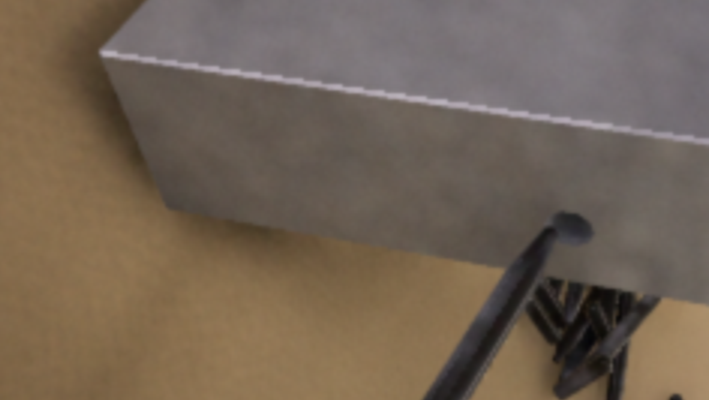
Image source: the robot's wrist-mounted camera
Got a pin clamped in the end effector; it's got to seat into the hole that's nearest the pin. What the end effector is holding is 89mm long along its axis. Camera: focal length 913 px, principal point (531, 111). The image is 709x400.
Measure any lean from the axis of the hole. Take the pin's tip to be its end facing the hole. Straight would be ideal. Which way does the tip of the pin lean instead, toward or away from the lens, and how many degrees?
Toward the lens, 9°
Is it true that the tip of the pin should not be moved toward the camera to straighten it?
Yes
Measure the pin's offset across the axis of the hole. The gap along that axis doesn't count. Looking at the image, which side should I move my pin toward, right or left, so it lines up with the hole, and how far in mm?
Right, 2 mm
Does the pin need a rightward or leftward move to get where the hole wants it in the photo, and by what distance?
Rightward, 2 mm
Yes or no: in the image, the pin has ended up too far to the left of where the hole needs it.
Yes
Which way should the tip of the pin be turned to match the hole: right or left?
Left
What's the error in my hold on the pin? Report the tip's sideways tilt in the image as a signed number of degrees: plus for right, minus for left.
14°
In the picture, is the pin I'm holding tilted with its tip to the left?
No
